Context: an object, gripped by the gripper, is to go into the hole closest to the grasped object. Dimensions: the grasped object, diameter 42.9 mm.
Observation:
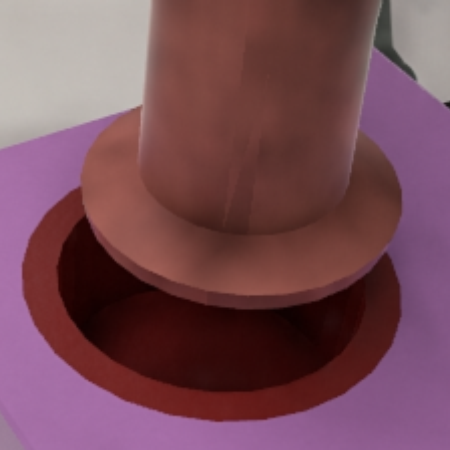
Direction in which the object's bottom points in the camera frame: [-0.03, 0.67, 0.74]
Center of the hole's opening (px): (211, 276)
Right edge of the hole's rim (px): (366, 298)
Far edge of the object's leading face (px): (252, 107)

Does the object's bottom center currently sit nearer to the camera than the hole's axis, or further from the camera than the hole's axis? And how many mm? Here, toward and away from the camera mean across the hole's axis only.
2.6 mm further
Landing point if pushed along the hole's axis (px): (228, 266)
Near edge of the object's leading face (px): (223, 309)

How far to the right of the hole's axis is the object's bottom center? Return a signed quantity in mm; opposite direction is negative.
2.1
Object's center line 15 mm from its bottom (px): (250, 109)
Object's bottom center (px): (238, 200)

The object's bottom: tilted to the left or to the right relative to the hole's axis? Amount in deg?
1° right

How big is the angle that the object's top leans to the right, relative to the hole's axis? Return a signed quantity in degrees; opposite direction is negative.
-1
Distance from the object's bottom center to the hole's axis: 3.3 mm
